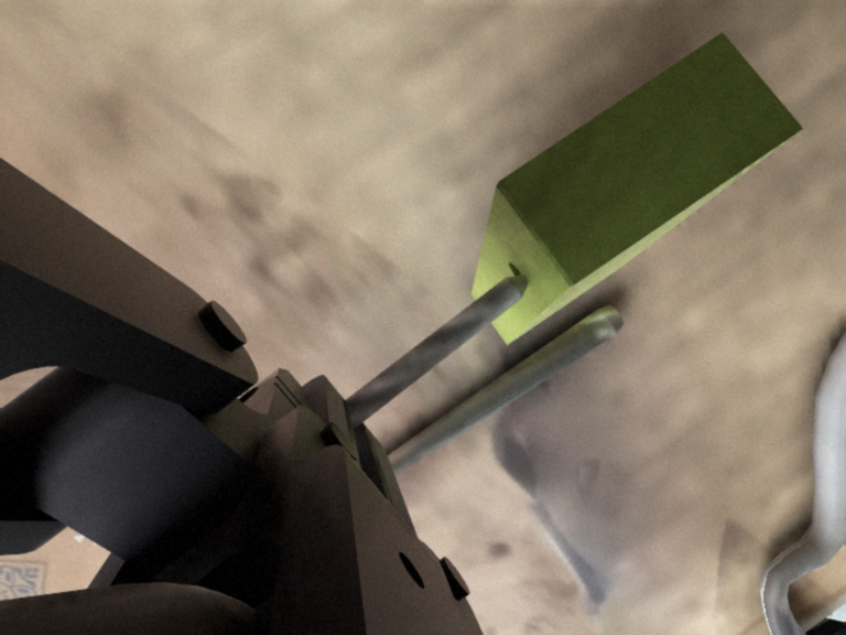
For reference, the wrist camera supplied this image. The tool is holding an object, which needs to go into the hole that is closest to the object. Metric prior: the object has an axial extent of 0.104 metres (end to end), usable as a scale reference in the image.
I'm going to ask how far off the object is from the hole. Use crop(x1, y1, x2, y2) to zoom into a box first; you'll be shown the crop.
crop(400, 220, 570, 390)
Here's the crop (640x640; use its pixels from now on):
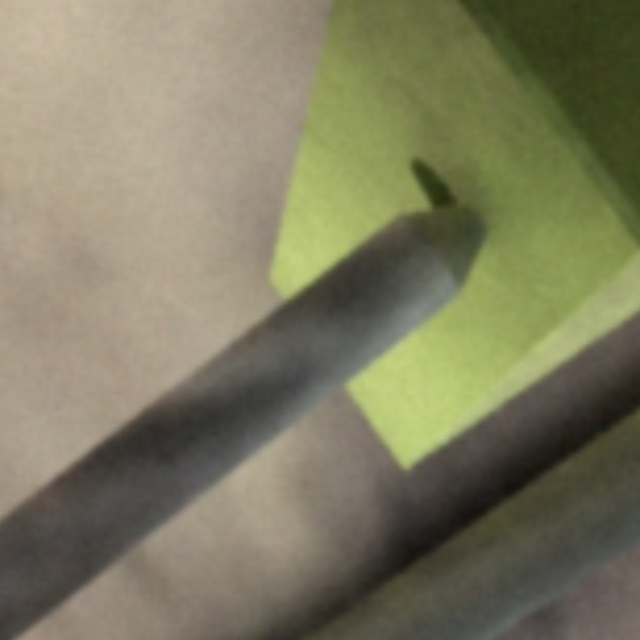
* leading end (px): [476, 219]
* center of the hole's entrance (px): [443, 203]
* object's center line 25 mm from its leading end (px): [76, 527]
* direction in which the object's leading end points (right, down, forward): [0.79, -0.61, 0.06]
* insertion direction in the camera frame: [0.83, -0.56, 0.04]
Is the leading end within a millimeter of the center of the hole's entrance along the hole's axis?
yes
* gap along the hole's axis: 0.4 mm
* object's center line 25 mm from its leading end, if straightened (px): [58, 502]
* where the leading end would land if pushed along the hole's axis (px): [482, 214]
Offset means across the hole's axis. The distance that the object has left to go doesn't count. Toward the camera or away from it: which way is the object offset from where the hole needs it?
Toward
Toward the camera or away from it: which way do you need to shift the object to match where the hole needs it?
Away
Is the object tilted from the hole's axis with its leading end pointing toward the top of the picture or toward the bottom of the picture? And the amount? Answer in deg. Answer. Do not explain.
up, 3.4°
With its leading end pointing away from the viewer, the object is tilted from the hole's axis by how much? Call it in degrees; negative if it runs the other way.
0.7
